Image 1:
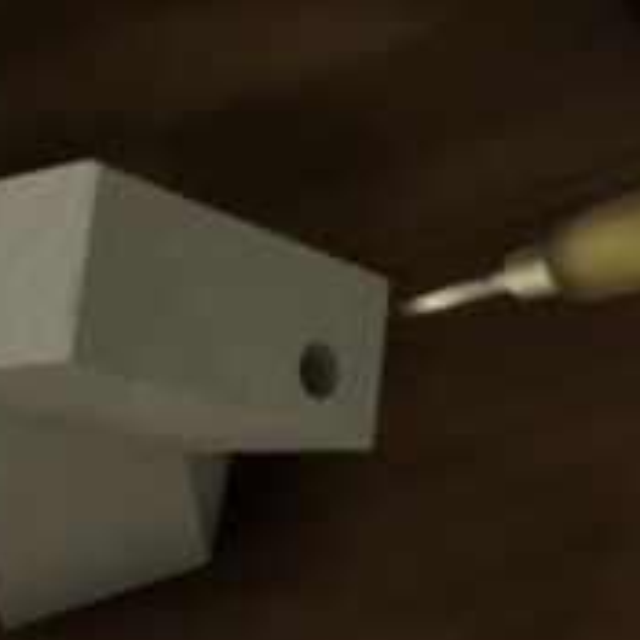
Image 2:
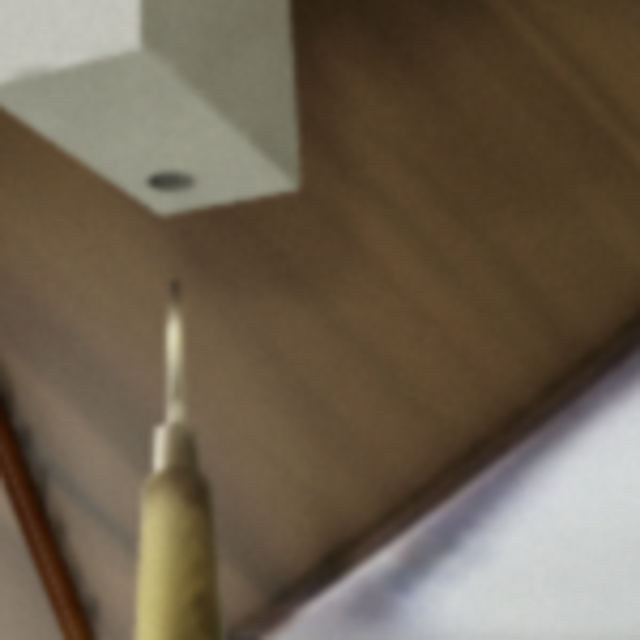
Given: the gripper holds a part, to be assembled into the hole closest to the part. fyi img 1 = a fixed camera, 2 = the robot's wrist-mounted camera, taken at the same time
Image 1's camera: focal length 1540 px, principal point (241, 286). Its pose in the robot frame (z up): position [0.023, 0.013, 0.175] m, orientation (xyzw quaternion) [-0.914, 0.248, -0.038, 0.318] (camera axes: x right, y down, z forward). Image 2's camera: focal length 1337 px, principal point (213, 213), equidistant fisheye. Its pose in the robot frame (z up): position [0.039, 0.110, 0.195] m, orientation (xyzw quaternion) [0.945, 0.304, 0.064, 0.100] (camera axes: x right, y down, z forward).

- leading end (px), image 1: (386, 315)
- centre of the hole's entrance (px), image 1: (319, 370)
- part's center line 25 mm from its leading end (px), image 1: (602, 252)
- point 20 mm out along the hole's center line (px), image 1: (488, 359)
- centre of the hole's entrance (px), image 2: (171, 181)
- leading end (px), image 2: (174, 278)
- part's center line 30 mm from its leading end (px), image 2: (179, 564)
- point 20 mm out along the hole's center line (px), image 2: (176, 359)
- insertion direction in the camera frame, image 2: [-0.03, -0.94, 0.34]
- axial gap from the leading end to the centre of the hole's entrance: 13.2 mm
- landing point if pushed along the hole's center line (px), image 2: (171, 157)
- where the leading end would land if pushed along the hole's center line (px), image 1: (278, 325)
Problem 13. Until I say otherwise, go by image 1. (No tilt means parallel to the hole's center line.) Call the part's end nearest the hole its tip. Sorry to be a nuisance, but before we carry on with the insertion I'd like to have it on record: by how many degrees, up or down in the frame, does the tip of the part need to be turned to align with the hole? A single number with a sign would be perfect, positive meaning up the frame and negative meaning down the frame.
+7°
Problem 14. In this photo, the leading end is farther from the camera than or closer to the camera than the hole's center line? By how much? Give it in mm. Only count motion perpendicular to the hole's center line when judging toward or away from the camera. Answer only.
closer, 5.1 mm
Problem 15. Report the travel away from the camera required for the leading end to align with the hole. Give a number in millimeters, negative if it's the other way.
5.1
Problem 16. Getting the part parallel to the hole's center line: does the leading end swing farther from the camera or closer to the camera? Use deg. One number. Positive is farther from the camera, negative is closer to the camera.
-9
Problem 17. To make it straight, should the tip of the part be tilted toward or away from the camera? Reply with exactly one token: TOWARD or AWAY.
TOWARD
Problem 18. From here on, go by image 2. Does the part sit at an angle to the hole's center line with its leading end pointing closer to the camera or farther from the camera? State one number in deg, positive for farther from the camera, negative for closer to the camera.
11
